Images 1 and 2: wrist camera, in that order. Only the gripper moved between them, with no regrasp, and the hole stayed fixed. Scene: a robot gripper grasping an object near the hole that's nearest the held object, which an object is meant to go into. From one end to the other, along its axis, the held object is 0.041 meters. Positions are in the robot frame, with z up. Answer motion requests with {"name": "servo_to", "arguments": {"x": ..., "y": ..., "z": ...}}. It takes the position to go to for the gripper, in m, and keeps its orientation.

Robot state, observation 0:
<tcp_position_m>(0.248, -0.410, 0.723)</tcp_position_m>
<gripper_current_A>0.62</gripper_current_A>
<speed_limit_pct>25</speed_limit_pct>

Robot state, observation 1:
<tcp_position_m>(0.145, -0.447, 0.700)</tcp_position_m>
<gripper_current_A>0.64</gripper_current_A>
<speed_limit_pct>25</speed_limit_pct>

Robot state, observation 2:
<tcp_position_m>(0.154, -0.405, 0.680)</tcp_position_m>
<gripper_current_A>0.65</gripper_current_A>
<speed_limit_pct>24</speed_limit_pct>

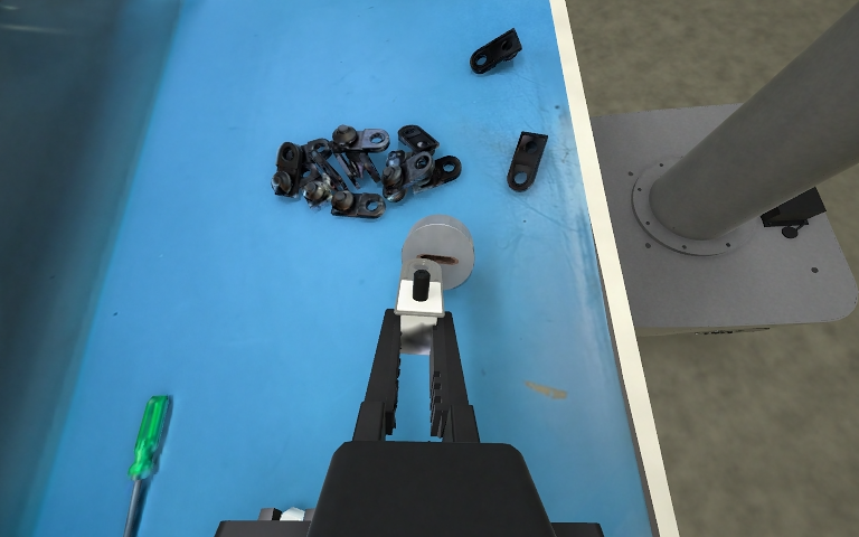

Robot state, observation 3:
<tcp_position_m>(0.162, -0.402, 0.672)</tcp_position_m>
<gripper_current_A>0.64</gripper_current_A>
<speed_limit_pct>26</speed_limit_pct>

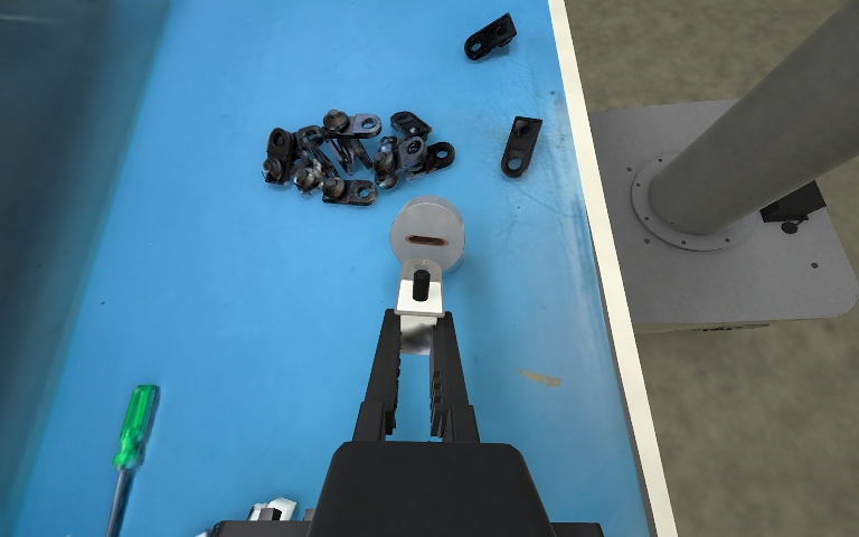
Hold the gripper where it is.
{"name": "servo_to", "arguments": {"x": 0.162, "y": -0.402, "z": 0.672}}

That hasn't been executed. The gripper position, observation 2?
(0.154, -0.405, 0.680)
